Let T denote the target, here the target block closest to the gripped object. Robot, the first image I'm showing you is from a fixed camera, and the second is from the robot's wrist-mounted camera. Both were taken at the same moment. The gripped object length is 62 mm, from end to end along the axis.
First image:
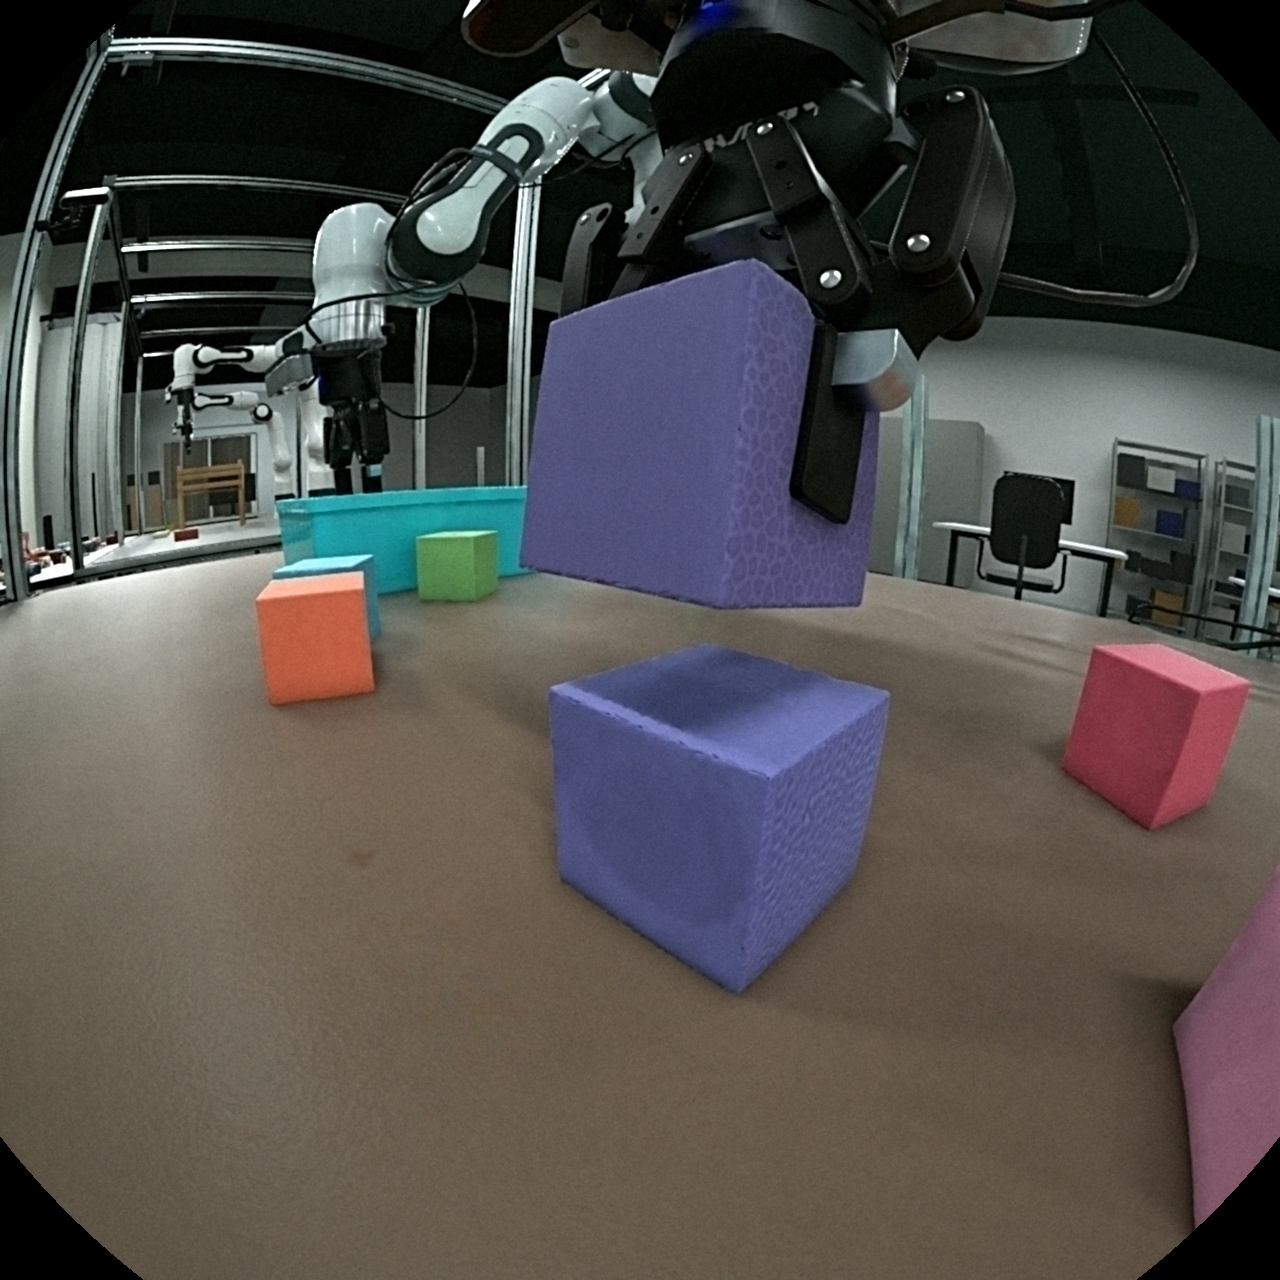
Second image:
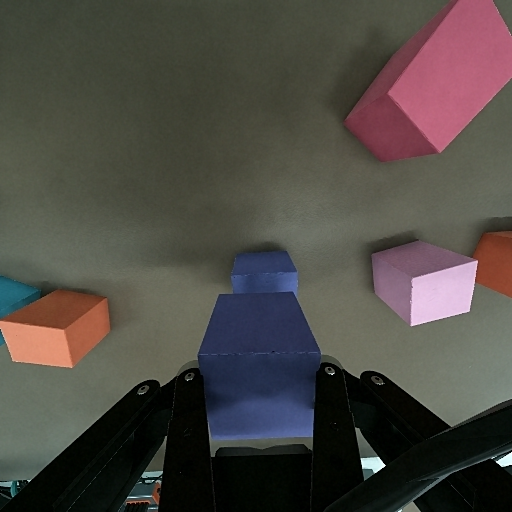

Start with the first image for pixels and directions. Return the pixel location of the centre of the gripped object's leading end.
[694, 586]
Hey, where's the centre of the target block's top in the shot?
[728, 689]
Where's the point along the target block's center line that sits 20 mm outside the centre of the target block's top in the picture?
[734, 607]
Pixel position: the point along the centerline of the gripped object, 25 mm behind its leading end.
[706, 480]
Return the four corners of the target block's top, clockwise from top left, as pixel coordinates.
[545, 684], [706, 639], [893, 689], [767, 781]
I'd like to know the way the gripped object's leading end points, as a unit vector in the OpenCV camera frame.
[-0.11, 0.98, 0.19]
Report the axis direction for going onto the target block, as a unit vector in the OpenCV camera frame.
[-0.02, 0.96, 0.27]
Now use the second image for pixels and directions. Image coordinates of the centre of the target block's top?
[265, 301]
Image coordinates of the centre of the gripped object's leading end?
[257, 323]
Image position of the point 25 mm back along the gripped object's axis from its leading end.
[258, 345]
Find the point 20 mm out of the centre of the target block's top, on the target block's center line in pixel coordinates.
[267, 316]
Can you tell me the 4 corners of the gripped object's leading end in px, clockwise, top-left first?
[218, 293], [293, 289], [292, 350], [225, 353]
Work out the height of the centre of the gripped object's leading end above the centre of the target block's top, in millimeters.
23.9
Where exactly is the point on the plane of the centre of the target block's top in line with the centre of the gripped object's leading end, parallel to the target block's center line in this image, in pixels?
[256, 305]
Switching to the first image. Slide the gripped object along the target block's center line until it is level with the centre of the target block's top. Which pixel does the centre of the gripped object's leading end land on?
[689, 682]
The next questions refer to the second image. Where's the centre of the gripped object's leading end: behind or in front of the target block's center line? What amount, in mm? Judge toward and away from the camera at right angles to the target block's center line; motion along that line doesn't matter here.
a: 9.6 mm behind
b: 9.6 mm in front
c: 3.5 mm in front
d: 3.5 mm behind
d
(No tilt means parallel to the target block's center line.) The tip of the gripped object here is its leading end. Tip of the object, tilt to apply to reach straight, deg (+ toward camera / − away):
7°
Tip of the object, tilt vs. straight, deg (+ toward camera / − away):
-7°
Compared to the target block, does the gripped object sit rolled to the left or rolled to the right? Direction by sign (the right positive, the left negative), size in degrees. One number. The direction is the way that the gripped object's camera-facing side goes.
1
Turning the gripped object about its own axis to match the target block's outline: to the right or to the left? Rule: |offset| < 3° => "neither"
neither
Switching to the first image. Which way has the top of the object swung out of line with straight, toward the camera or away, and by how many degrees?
Away from the camera, 5°
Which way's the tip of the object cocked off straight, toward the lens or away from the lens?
Toward
